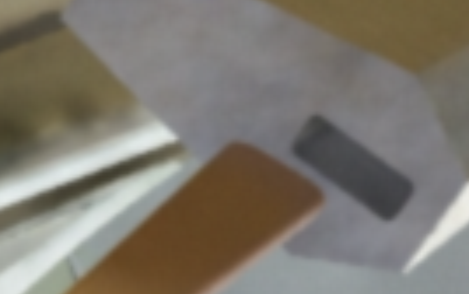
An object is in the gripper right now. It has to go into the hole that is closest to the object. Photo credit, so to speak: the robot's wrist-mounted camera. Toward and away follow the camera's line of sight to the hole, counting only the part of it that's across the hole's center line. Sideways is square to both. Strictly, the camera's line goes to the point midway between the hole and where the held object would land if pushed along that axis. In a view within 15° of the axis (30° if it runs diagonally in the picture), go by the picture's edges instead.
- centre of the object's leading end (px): x=279, y=174
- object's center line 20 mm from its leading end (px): x=222, y=221
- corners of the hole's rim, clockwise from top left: x=313, y=110, x=418, y=186, x=390, y=225, x=287, y=149
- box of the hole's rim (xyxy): [287, 110, 418, 225]
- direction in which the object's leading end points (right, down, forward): [0.44, -0.25, 0.86]
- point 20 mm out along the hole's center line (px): x=289, y=204
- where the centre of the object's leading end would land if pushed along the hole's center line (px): x=336, y=142
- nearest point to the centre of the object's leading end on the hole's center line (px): x=295, y=201
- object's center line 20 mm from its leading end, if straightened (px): x=205, y=214
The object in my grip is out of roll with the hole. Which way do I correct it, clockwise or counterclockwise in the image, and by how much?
Clockwise, by 4°.
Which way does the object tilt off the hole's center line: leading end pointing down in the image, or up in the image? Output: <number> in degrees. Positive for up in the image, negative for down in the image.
4
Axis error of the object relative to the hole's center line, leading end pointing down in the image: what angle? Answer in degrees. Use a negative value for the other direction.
-4
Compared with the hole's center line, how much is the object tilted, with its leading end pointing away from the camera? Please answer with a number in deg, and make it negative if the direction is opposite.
3
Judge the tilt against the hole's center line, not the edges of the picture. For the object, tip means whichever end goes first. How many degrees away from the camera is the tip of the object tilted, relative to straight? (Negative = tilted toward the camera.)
3°
